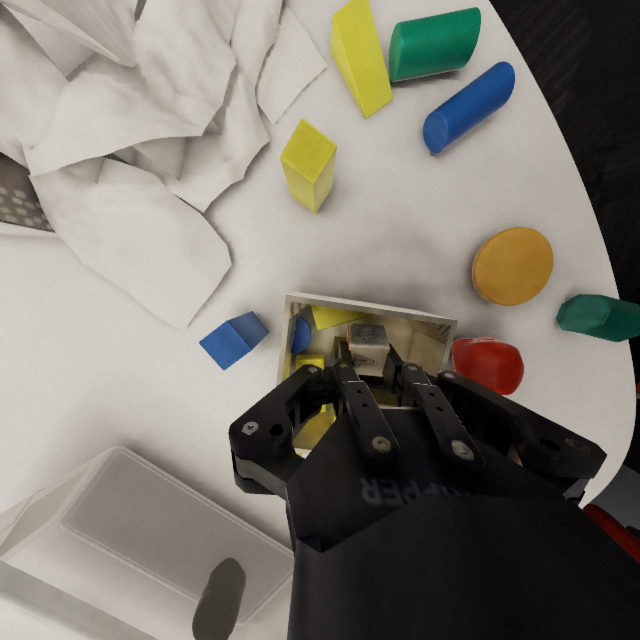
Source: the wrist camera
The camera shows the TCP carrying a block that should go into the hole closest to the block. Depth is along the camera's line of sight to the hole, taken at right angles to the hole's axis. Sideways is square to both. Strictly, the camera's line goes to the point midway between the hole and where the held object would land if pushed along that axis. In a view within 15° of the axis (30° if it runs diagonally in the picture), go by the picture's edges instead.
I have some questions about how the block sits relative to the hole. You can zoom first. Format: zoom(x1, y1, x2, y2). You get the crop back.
zoom(310, 300, 410, 400)
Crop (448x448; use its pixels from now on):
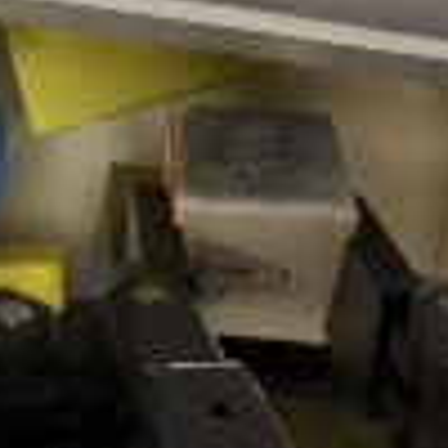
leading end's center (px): (235, 279)
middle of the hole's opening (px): (230, 296)
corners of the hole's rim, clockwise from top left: (146, 220), (301, 237), (327, 383), (149, 363)
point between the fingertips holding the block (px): (239, 236)
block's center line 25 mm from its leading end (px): (253, 175)
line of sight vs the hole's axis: 38.1°
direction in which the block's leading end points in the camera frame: [-0.02, 0.84, 0.54]
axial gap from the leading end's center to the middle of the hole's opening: 4.7 mm
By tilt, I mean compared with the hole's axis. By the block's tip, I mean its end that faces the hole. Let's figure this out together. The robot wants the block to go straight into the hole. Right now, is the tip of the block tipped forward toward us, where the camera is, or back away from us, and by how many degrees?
Forward toward us, 7.1 degrees.
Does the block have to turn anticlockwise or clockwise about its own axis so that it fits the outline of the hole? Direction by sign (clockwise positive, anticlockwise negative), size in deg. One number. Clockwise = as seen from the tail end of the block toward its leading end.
-2.6
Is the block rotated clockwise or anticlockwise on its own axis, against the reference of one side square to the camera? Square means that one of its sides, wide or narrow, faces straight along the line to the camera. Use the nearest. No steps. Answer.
anticlockwise
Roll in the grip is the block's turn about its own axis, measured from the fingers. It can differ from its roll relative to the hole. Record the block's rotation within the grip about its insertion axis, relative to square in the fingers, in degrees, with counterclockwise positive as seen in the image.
-3.2°
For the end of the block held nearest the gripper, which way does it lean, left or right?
left
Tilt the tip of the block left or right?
Left
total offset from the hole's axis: 0.6 mm
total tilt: 11.4°
